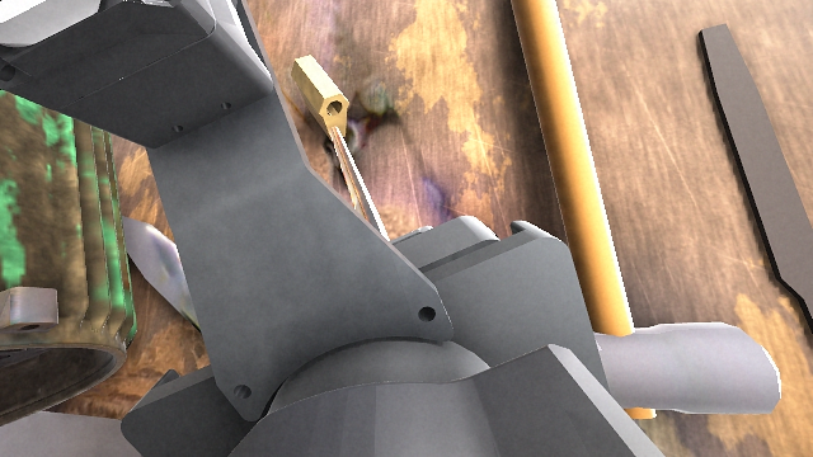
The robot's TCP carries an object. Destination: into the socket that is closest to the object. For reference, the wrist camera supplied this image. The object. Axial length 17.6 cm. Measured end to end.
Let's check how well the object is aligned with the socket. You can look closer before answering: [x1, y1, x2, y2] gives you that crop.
[260, 40, 390, 170]
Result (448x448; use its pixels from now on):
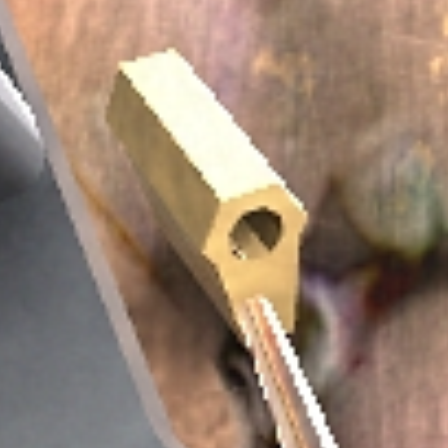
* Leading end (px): [254, 307]
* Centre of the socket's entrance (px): [256, 234]
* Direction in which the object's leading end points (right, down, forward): [-0.38, -0.89, 0.26]
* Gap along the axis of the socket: 16.9 mm
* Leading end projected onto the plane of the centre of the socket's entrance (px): [211, 250]
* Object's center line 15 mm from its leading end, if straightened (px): [293, 362]
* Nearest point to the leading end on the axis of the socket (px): [299, 290]

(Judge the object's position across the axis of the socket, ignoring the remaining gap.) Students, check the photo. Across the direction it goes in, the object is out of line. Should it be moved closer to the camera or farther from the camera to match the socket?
Farther

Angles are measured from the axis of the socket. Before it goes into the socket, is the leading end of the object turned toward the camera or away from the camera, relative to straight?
toward

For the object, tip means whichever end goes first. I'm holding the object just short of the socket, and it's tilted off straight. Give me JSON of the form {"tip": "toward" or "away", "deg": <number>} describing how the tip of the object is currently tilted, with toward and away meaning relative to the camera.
{"tip": "toward", "deg": 4}

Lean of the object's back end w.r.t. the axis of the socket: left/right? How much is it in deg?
13° left
